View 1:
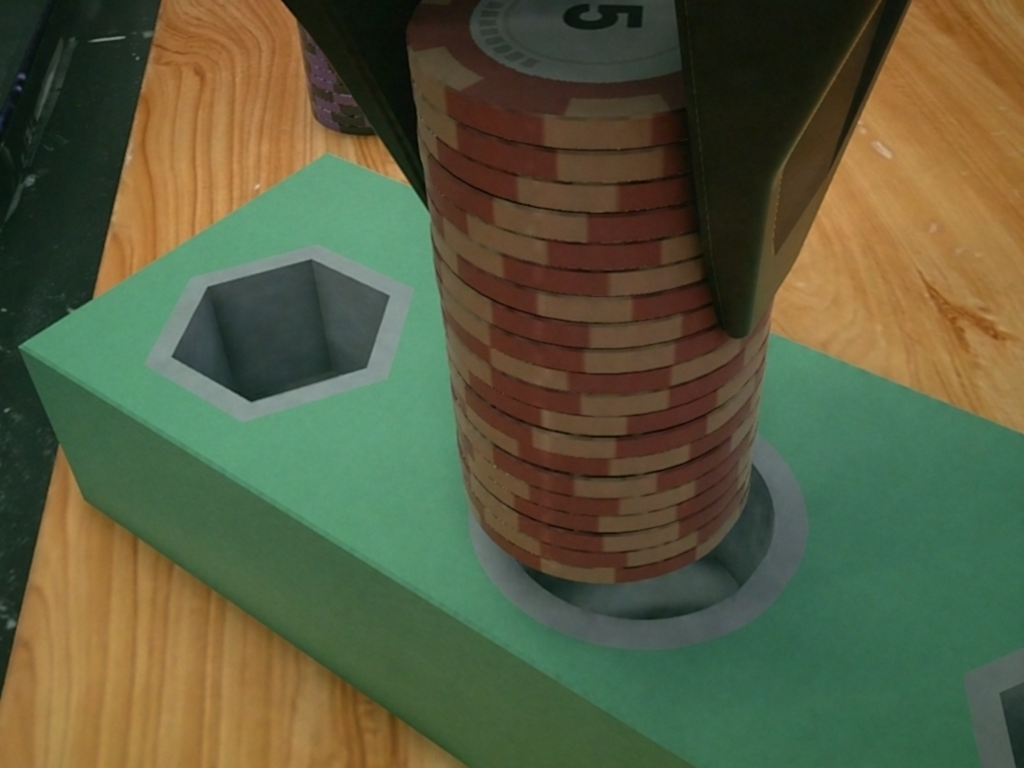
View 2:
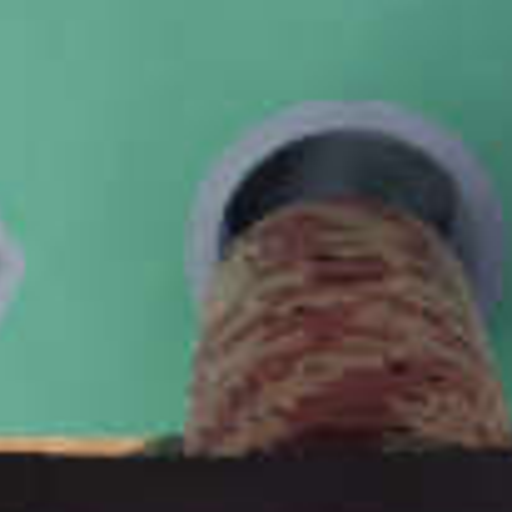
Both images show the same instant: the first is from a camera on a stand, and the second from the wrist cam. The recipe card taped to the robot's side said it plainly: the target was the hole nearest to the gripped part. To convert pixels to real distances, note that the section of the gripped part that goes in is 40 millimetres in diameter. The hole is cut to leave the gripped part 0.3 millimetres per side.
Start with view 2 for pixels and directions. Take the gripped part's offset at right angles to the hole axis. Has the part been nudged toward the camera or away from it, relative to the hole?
Away from it
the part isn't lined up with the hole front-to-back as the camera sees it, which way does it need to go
forward, toward the camera
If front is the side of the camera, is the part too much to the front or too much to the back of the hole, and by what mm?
Too much to the back, 5.7 mm.
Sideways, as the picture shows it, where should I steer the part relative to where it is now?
Further right
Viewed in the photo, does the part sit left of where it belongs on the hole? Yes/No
Yes
